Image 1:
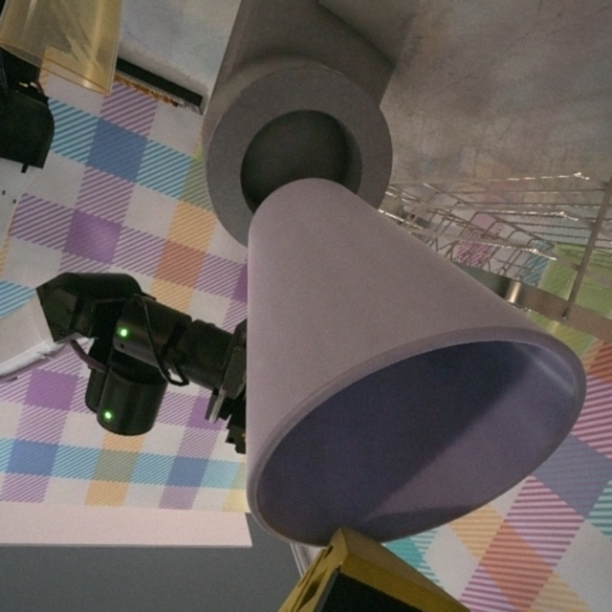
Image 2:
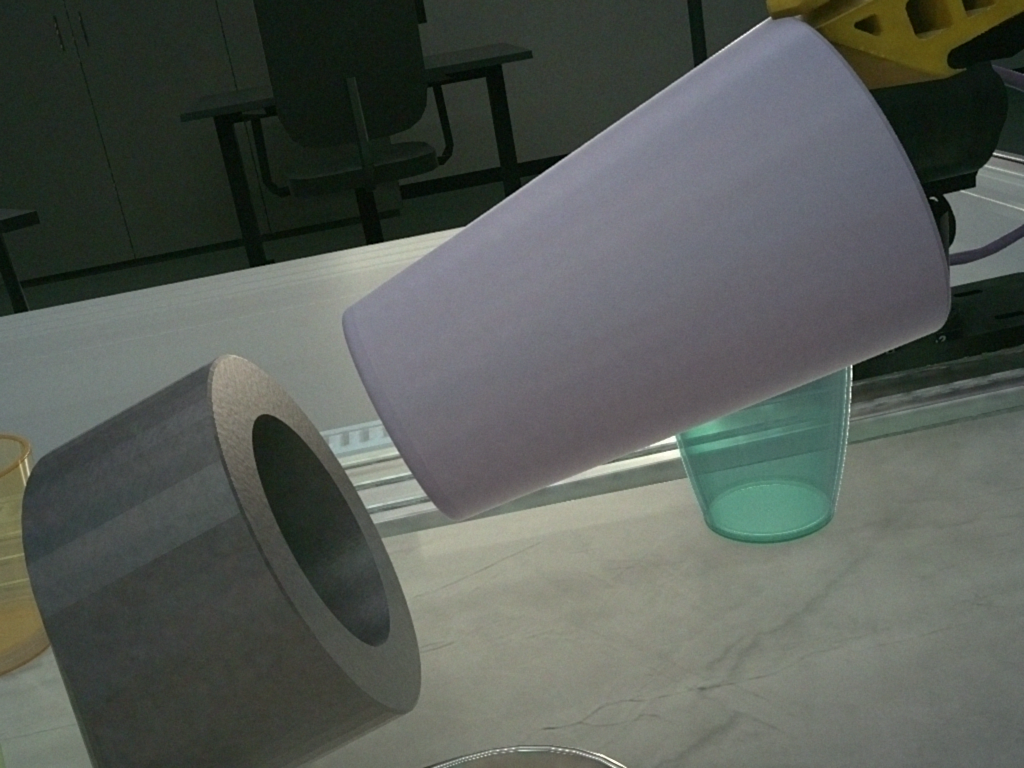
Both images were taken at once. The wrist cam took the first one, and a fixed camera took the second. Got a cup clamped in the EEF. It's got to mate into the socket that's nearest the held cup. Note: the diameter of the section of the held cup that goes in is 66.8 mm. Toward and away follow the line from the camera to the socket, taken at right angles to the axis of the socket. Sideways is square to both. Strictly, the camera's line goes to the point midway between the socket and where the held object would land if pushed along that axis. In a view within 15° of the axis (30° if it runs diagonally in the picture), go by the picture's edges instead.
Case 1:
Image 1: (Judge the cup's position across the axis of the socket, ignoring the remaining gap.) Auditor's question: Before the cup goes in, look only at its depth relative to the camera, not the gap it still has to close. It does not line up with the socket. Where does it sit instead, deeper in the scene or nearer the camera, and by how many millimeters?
Deeper in the scene, 13.2 mm
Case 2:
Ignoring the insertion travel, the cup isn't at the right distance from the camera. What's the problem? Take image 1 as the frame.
It's too far from the camera.
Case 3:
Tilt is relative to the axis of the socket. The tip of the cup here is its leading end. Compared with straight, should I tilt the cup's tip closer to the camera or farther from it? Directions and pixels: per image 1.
Closer to the camera.
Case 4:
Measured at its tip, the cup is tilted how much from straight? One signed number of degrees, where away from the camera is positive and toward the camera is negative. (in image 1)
+2°
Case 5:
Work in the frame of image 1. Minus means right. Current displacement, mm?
13.1 mm
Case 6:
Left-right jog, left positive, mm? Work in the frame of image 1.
-13.1 mm
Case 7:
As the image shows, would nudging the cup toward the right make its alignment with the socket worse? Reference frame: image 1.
No
